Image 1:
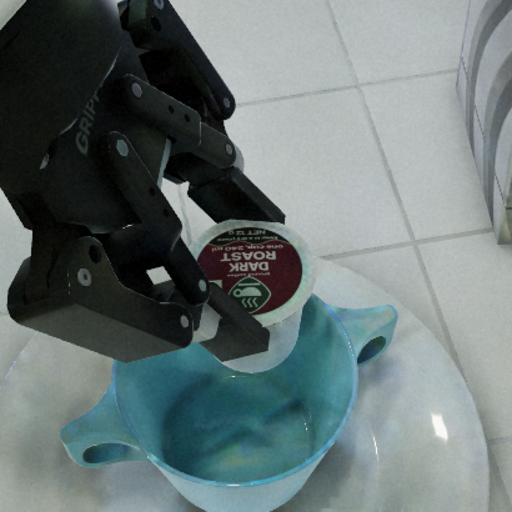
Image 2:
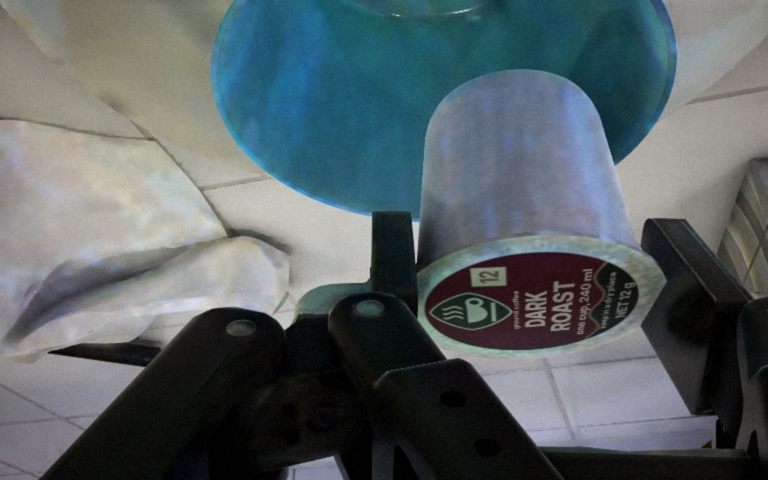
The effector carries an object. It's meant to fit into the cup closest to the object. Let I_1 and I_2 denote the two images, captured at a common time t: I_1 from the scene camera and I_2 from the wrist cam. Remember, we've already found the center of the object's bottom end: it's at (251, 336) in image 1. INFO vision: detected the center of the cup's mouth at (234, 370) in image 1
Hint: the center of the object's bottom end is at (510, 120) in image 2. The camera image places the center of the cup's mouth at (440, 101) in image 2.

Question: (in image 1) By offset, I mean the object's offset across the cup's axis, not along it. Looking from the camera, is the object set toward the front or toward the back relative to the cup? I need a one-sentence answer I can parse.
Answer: It is set toward the back.
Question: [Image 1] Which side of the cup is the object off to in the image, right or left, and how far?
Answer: Right, 8 mm
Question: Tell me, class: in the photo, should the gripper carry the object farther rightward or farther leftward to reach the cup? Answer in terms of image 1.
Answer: It should carry it farther leftward.
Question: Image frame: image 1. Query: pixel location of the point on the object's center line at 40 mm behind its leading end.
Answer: (248, 279)
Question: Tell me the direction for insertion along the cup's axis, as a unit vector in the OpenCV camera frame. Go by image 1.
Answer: [0.05, 0.65, 0.76]
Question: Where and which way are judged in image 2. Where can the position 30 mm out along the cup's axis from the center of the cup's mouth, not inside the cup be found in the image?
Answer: (443, 218)
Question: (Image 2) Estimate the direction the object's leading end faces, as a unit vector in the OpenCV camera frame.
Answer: [0.00, -0.85, 0.53]
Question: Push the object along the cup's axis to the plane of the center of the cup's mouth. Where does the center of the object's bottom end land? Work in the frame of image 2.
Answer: (510, 118)
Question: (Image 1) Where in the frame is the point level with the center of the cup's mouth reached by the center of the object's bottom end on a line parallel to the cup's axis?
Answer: (251, 337)
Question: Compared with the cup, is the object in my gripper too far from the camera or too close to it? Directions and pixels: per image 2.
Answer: It's too far from the camera.
